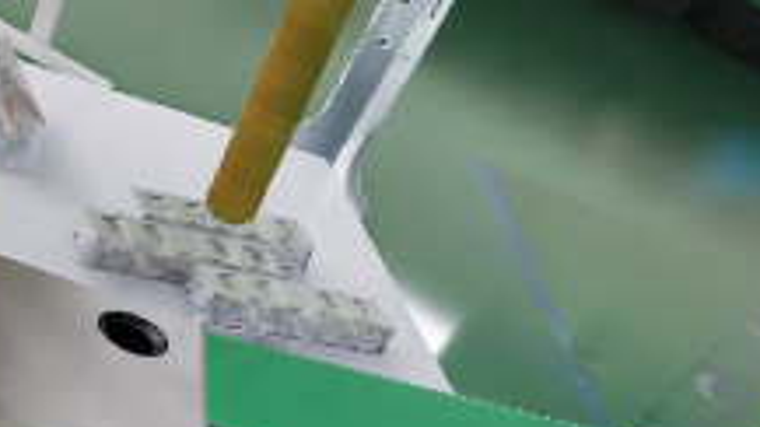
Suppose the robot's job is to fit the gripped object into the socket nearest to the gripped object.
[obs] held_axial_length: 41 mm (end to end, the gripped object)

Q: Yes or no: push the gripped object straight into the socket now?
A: No. Move the gripped object 0.35 cm left. Then slide it straight in.

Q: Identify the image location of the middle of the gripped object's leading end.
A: (226, 215)

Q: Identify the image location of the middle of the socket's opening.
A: (133, 333)

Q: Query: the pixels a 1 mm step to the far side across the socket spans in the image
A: 4.7

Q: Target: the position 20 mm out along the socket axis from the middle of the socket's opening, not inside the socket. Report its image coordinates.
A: (217, 144)

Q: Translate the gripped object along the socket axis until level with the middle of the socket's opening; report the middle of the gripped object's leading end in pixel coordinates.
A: (163, 348)

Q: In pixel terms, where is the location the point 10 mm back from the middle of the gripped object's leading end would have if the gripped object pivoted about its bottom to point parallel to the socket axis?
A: (278, 107)

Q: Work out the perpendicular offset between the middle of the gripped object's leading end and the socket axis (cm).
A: 0.35 cm
